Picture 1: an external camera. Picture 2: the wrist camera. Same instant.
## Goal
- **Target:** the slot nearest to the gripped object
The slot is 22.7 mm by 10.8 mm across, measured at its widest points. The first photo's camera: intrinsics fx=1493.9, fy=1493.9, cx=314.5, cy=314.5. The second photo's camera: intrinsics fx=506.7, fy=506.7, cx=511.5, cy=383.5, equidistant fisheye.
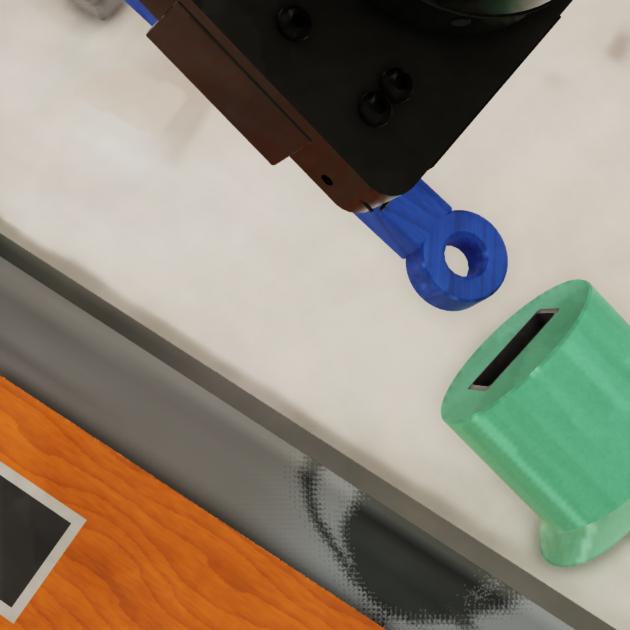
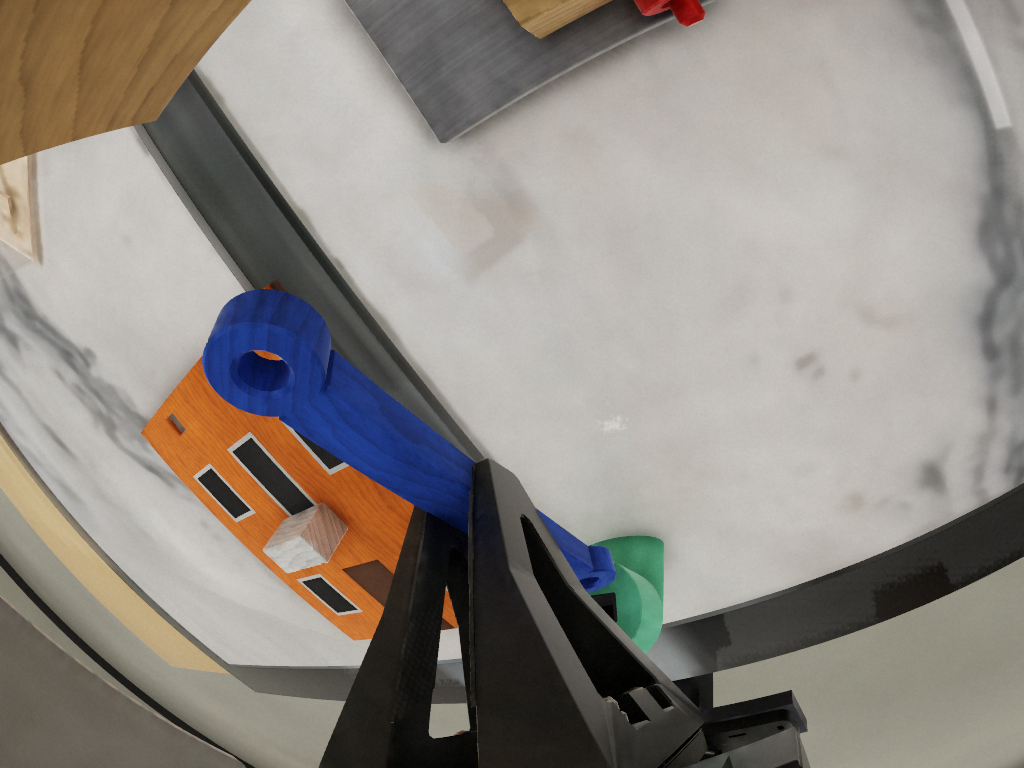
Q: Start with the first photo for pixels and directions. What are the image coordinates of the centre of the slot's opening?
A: [513, 349]
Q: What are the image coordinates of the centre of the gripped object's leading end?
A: [490, 292]
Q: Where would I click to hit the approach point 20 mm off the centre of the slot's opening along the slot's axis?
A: [453, 287]
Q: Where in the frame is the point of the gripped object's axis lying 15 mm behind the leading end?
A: [444, 249]
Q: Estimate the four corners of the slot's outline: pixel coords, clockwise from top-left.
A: [536, 313], [555, 312], [489, 386], [471, 384]
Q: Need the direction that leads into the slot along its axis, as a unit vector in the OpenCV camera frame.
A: [0.69, 0.70, 0.17]
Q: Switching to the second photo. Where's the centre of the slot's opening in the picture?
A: [585, 611]
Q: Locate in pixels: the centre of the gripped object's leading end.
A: [595, 578]
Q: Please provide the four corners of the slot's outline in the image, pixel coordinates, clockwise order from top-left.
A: [558, 601], [611, 594], [613, 621], [559, 627]
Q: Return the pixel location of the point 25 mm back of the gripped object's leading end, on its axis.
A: [566, 560]
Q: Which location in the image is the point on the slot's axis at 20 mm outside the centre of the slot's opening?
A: [564, 606]
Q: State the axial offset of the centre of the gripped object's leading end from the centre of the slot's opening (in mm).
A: 10
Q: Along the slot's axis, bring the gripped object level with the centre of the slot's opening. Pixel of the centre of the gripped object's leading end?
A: [603, 581]
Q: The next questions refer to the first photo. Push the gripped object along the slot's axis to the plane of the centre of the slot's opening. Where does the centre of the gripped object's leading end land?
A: [519, 322]
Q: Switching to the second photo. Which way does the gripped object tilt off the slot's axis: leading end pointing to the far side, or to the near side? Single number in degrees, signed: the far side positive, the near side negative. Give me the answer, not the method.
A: -4
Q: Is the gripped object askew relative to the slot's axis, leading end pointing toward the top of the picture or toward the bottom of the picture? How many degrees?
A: 4° down
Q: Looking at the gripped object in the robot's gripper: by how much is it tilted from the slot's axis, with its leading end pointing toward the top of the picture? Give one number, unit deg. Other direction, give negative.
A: -4
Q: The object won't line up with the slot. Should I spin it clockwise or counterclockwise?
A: Spin it 12° clockwise.
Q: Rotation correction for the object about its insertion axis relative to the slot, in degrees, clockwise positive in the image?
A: +12
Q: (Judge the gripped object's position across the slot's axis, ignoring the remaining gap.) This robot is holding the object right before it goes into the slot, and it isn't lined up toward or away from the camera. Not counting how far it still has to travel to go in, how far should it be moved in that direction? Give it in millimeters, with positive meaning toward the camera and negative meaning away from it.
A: -3 mm
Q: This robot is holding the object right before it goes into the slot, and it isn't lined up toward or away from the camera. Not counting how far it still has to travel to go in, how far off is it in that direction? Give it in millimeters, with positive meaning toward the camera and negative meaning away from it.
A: +3 mm
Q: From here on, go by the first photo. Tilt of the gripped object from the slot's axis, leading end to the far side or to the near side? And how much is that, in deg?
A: 5° to the near side
